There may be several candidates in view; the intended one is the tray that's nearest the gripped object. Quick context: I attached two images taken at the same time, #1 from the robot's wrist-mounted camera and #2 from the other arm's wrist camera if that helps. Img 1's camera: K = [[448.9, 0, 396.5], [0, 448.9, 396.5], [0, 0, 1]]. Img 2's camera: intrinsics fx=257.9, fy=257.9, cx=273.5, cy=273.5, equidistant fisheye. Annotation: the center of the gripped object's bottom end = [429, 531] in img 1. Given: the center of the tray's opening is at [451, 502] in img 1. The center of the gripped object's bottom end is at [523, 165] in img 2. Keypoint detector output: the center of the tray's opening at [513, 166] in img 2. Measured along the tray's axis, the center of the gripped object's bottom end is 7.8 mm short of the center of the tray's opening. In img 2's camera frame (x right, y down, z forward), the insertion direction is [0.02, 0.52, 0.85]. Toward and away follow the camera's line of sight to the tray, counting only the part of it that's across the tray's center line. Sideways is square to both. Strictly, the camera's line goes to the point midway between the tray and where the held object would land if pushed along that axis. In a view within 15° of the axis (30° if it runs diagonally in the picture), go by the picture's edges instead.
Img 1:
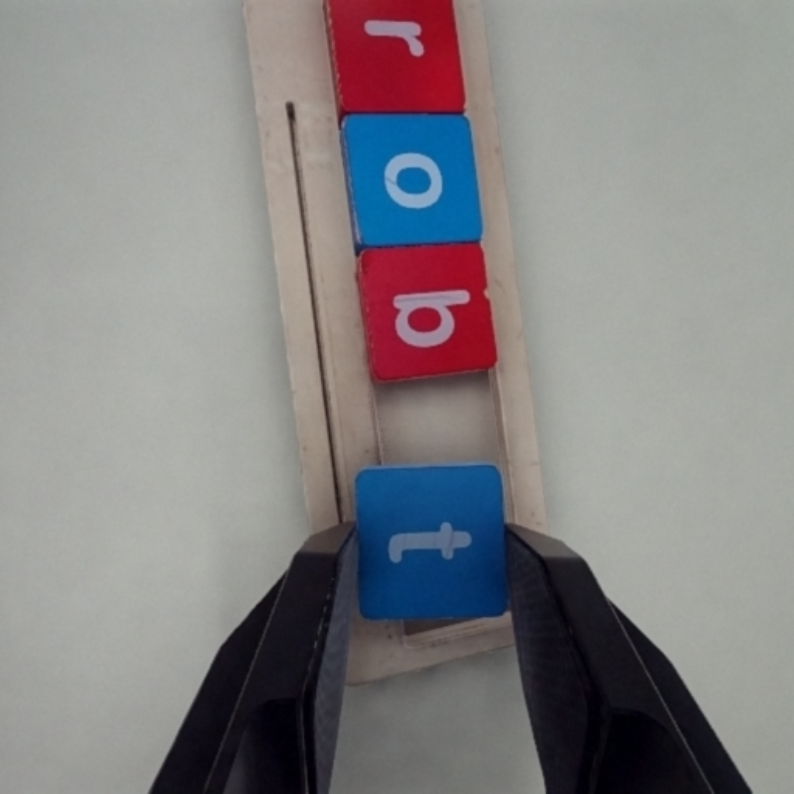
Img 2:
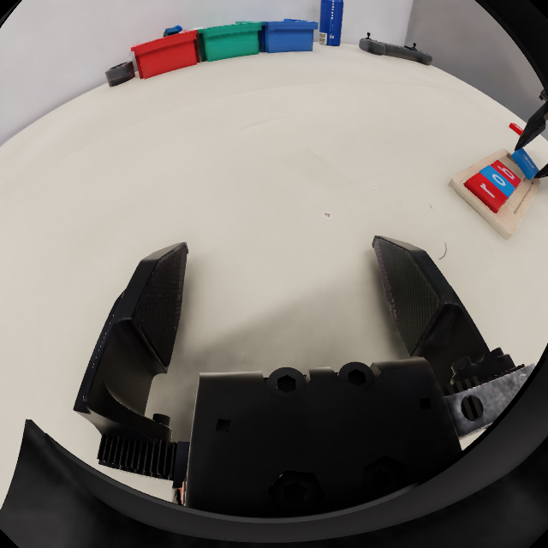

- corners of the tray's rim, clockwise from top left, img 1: [370, 378], [496, 363], [528, 618], [405, 648]
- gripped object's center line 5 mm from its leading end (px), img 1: [429, 537]
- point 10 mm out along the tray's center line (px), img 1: [465, 510]
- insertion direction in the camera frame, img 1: [-0.20, 0.02, 0.98]
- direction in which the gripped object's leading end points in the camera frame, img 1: [0.04, 0.06, 1.00]
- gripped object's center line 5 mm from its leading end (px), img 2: [526, 163]
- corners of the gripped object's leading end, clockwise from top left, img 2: [510, 155], [518, 152], [534, 175], [528, 180]
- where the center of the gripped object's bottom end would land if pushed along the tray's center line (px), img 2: [519, 171]
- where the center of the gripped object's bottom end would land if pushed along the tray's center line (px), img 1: [420, 523]
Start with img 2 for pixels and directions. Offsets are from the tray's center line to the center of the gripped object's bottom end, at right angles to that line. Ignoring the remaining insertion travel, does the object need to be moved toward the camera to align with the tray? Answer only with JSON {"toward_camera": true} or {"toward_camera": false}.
{"toward_camera": true}
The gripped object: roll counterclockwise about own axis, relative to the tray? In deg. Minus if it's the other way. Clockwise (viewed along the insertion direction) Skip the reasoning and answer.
-5
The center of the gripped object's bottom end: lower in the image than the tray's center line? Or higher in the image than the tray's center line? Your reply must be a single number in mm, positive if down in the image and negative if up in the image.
9
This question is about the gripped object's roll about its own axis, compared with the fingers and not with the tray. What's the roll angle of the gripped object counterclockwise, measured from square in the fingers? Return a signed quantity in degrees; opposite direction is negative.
4
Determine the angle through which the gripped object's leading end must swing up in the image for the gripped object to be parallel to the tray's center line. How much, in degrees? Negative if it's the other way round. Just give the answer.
-13
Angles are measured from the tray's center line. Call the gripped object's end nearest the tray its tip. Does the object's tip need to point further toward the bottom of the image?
Yes
